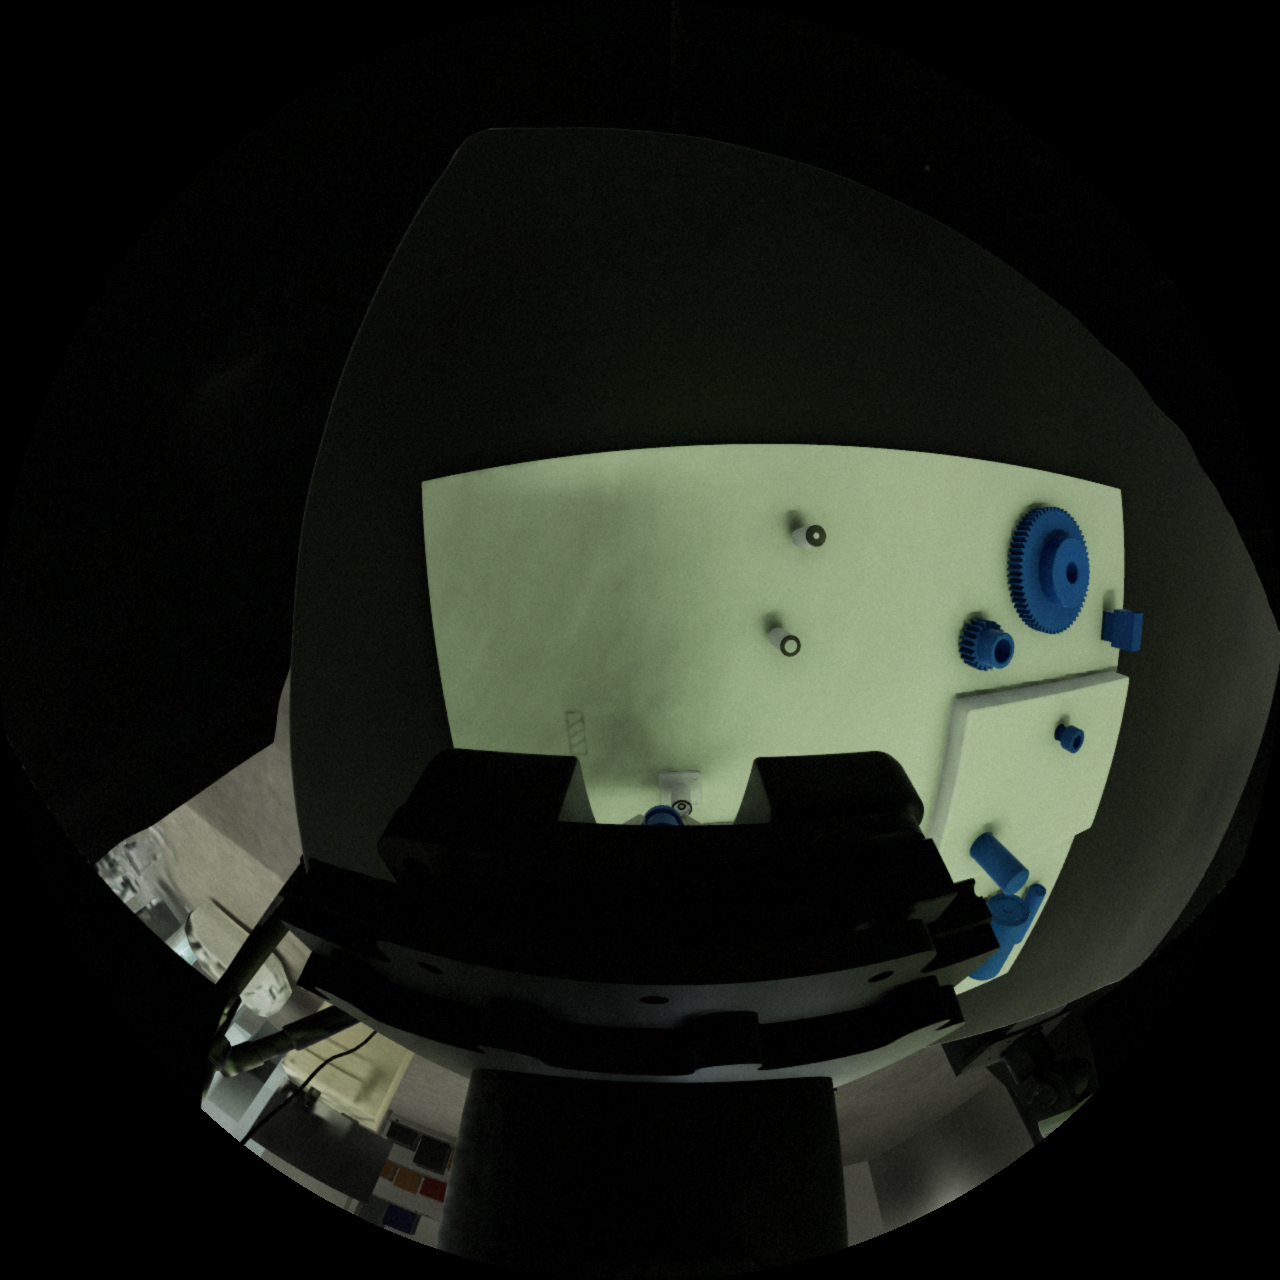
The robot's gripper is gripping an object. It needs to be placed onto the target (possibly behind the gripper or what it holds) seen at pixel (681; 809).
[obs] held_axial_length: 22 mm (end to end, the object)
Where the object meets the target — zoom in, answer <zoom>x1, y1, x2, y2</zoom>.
<zoom>610, 770, 720, 880</zoom>
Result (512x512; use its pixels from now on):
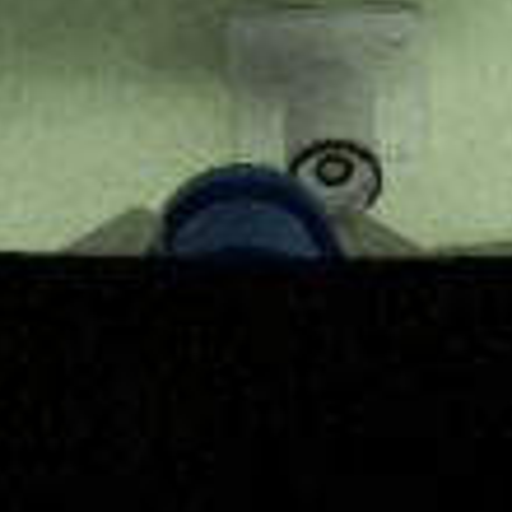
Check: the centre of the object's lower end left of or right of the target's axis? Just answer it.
Left
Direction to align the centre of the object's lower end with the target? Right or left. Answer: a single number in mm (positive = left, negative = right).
-7.7
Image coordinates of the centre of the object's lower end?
(243, 241)
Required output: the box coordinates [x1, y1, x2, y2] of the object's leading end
[152, 160, 333, 319]
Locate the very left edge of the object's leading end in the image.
(152, 243)
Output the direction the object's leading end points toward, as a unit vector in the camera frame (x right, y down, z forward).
[0.05, -0.03, 1.00]
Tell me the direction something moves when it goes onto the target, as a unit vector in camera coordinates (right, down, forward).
[0.05, -0.18, 0.98]
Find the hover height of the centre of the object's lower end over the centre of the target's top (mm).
8.8 mm
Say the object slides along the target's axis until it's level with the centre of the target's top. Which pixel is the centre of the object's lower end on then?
(244, 185)
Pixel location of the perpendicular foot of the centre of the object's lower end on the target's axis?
(337, 239)
